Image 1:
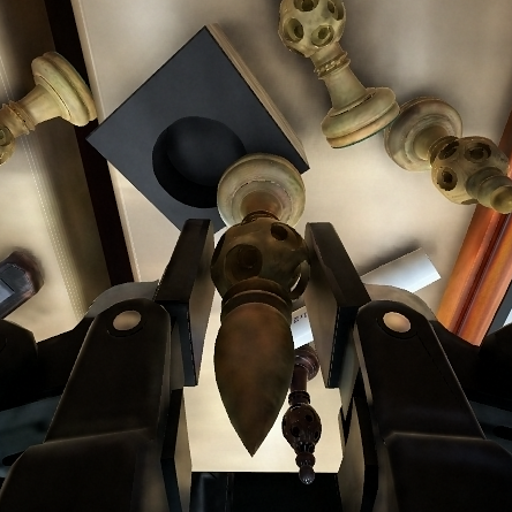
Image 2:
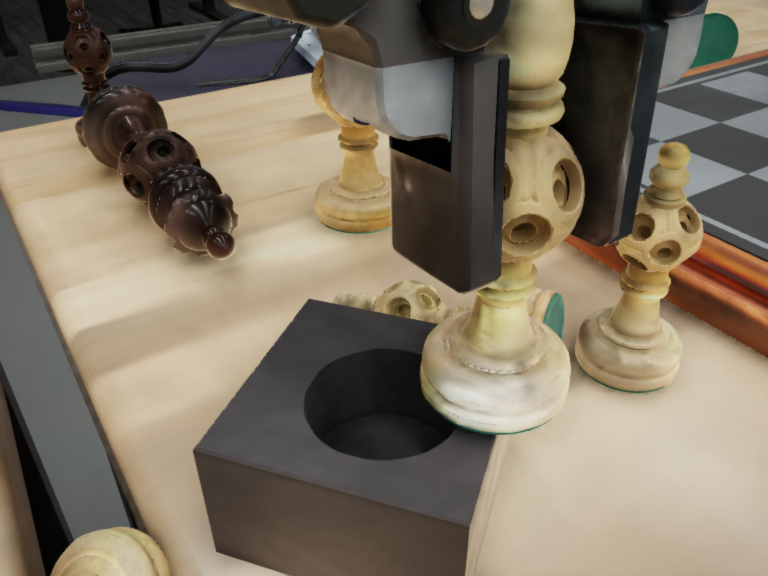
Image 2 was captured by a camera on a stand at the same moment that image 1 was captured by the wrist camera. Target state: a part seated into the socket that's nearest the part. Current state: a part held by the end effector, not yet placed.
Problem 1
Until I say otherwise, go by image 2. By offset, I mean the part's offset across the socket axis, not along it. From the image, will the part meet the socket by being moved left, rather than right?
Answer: Yes
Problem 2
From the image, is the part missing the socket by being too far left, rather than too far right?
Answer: No
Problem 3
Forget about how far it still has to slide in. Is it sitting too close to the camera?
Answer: No
